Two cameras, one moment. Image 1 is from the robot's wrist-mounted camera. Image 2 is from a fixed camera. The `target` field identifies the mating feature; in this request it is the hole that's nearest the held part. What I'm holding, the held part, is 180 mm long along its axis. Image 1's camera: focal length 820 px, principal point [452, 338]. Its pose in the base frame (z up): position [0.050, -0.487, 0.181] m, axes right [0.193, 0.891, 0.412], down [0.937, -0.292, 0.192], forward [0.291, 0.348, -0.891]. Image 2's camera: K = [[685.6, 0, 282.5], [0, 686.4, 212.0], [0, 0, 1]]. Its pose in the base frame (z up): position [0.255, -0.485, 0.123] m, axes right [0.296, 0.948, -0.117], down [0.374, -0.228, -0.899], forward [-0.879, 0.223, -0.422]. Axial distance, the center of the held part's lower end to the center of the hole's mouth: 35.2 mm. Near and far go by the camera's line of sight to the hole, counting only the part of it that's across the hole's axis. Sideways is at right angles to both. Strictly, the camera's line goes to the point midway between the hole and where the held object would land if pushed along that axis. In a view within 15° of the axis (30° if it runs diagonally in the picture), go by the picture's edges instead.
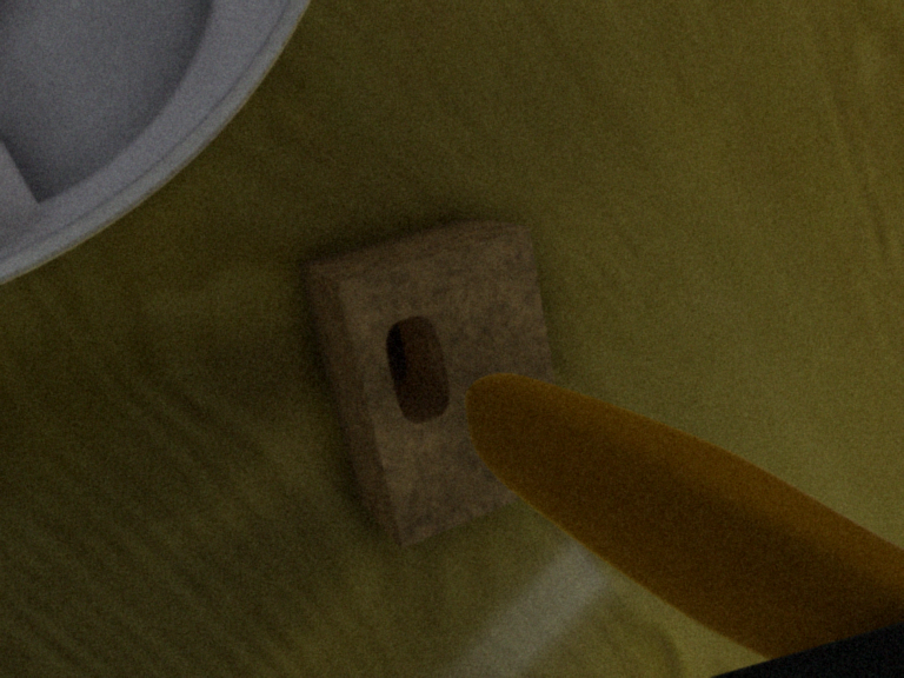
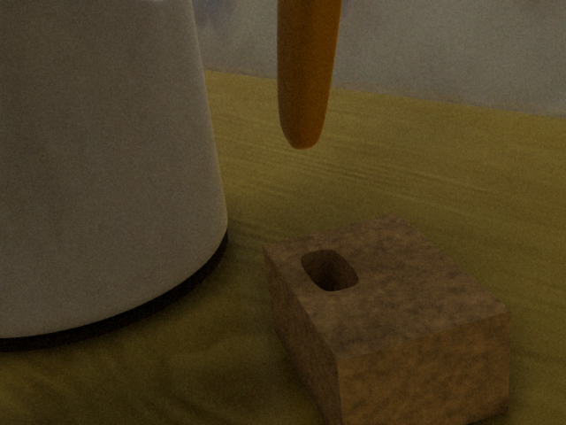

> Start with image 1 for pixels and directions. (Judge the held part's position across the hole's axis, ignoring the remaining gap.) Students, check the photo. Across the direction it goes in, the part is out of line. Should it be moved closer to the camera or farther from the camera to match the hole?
Farther
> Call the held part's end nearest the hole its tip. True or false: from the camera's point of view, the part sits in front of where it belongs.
True
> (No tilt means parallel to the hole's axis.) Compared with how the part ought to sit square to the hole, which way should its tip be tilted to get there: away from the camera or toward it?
Away from the camera
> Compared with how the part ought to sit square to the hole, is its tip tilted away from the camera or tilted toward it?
Toward it
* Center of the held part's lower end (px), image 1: [476, 411]
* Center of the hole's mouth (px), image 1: [418, 370]
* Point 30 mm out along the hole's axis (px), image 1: [484, 410]
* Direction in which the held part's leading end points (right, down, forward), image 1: [-0.55, -0.24, 0.80]
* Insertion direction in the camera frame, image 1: [-0.41, -0.19, 0.89]
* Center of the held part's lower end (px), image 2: [298, 144]
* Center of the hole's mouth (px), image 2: [328, 269]
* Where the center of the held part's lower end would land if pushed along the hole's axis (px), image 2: [312, 268]
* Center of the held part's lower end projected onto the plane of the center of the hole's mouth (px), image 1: [399, 363]
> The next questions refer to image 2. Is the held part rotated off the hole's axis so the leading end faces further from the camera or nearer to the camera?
Further
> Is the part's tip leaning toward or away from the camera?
It's leaning away from the camera.
